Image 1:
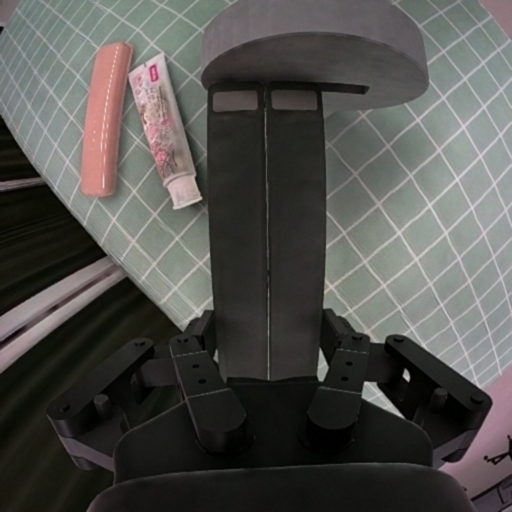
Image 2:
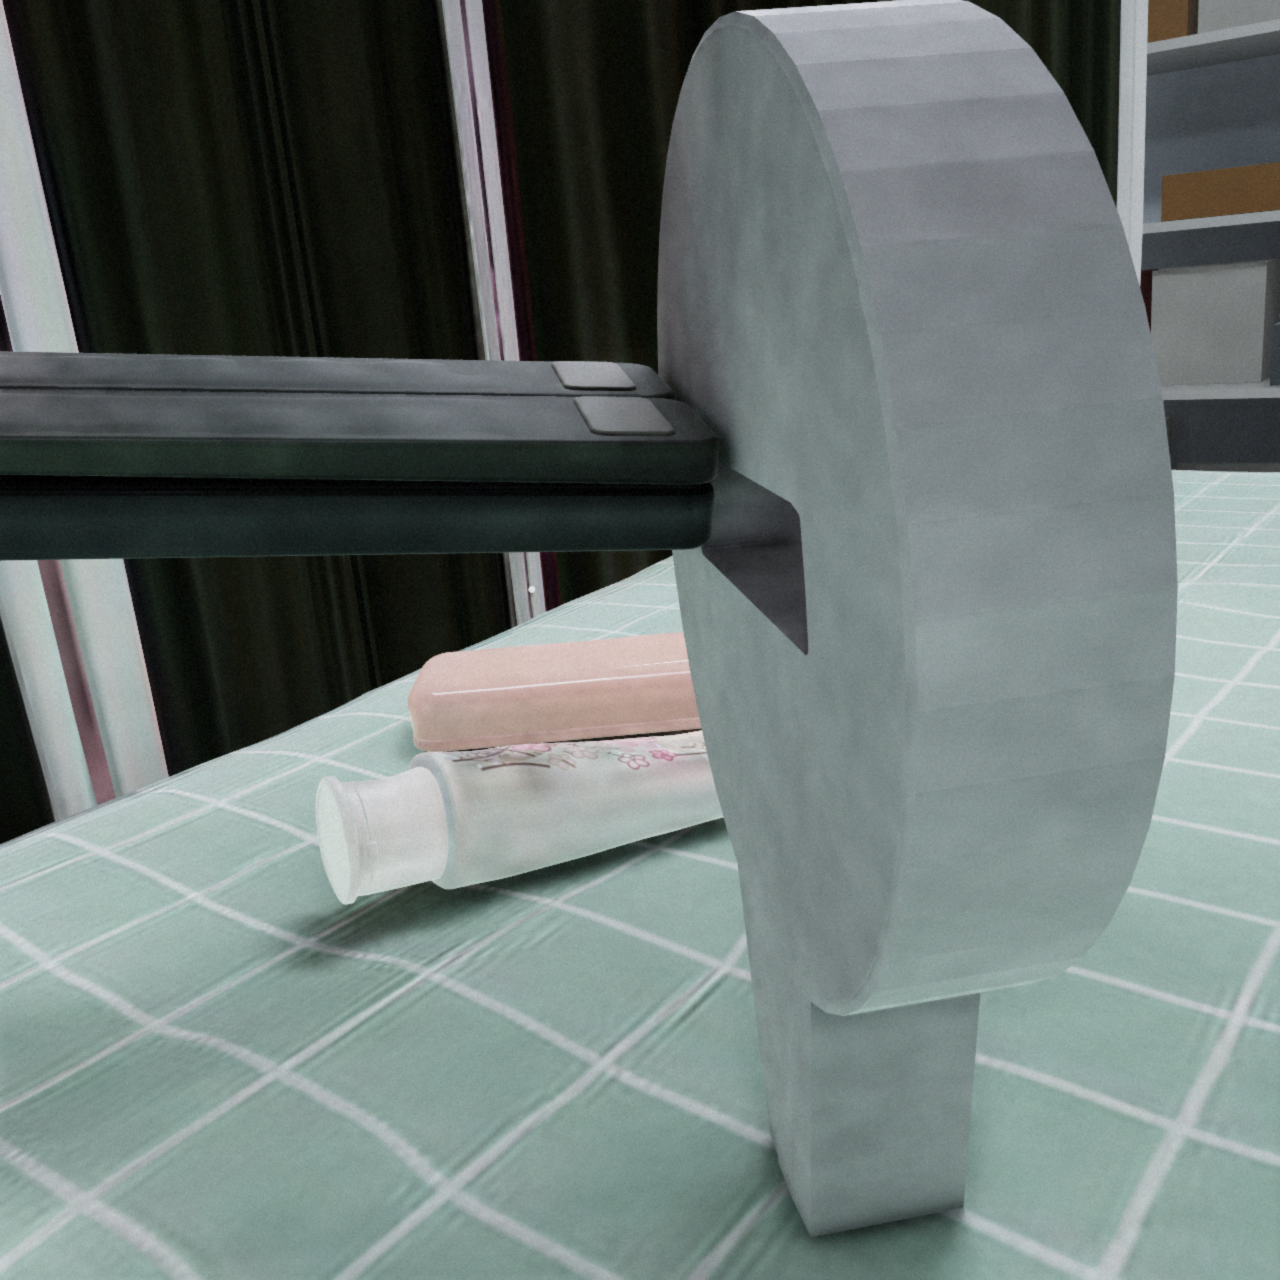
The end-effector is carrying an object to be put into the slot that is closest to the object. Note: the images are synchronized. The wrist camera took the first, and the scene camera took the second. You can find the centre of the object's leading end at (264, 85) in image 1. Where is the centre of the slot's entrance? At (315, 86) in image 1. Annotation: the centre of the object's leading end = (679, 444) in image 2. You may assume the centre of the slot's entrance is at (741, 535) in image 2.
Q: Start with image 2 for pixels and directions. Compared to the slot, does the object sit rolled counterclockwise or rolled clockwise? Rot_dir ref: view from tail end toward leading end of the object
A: Clockwise
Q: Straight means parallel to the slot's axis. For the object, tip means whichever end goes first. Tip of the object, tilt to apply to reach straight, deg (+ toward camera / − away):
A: 2.5°
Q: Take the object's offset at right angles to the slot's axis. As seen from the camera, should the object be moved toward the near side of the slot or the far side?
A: near
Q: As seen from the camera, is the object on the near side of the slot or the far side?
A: far
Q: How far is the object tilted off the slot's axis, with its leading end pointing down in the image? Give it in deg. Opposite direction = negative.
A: 6.4
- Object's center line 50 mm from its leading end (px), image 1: (266, 172)
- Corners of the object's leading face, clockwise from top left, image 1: (209, 82), (318, 81), (313, 92), (214, 93)
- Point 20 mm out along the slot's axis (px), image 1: (316, 118)
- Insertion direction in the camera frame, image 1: [-0.01, -0.95, -0.31]
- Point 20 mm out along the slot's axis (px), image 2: (598, 552)
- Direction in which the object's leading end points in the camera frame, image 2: [0.98, -0.02, 0.17]
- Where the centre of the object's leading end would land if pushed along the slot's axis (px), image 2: (696, 442)
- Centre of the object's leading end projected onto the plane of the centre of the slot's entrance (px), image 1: (264, 81)
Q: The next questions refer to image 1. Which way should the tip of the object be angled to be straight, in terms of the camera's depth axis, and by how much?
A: Toward the camera, 6.8°
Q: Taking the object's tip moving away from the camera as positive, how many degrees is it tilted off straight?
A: 6.8°
